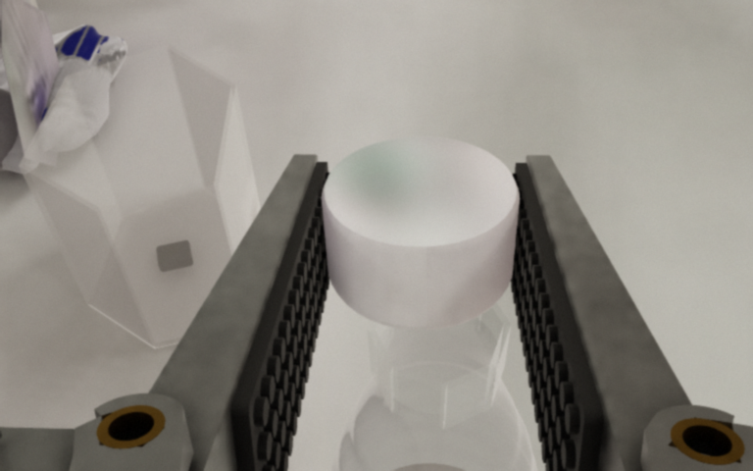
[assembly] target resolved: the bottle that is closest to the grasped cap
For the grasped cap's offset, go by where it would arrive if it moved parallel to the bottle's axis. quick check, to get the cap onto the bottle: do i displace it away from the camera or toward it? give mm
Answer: toward the camera, 1.2 mm
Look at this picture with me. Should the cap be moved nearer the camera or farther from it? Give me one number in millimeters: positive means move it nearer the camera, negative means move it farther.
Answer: +1.2 mm
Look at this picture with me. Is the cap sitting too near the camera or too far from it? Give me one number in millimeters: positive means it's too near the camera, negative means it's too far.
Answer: -1.2 mm
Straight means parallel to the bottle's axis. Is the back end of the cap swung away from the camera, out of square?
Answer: Yes
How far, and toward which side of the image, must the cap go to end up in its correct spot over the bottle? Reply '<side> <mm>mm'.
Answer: right 3.9mm
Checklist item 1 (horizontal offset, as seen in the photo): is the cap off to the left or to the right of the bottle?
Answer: Left
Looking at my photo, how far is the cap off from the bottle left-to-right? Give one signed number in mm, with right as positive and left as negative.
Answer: -3.9 mm
